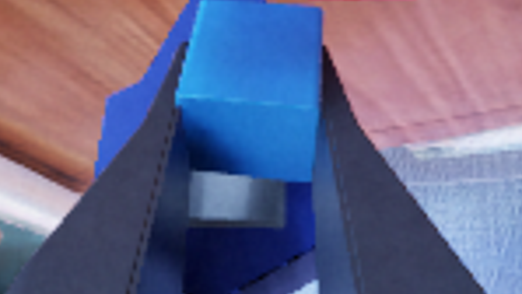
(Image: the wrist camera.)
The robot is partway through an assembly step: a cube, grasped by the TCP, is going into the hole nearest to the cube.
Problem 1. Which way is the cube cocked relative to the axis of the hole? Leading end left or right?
left
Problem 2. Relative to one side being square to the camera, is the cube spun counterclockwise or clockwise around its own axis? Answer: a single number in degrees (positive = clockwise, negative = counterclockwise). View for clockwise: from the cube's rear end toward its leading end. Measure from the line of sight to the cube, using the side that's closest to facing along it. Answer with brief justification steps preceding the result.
Across its leading end, its midline runs from [196, 120] to [315, 132]
Square to the camera, that would run from [195, 127] to [315, 125]
So it's rolled about 7° clockwise
Answer: 7
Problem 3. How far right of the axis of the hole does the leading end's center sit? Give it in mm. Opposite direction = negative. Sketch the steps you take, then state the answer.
Leading end at [255, 126], hole at [216, 159]
Gap along the axis ≈ 9.1 mm
Pushed straight in, it lands at [258, 141]
Its miss has a component of 44.7 px right
Scale that way ≈ 3.92 px/mm
Offset = 44.7 / 3.92 = 11.4 mm
Answer: 11.4
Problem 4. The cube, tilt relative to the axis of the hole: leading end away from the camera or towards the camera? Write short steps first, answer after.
Leading end at [255, 126]
20 mm back along its center line: [255, 74]
If it were straight, that would be at [249, 88]
The difference has a component of 12.8 px away from the camera
At about 3.93 px/mm, that's 12.8 / 3.93 = 3.3 mm
Its rear end leans asin(3.3 / 20) = 9° that way, so its leading end points towards the camera
Answer: towards
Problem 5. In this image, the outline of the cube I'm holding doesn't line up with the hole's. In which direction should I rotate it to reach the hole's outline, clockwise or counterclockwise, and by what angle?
Counterclockwise, 5°.
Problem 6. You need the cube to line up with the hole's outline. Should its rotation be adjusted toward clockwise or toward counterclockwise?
It should be adjusted toward counterclockwise.
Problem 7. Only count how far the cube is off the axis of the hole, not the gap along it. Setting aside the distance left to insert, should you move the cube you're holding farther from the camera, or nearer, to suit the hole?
Nearer
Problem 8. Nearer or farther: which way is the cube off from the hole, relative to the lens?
Farther
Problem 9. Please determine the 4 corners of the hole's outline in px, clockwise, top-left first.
[162, 105], [278, 105], [276, 219], [149, 217]
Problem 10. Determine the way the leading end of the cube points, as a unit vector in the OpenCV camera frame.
[0.02, 0.68, 0.73]
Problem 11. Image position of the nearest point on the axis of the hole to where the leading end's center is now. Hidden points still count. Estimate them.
[212, 144]
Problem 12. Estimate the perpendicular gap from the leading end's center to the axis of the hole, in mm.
11.6
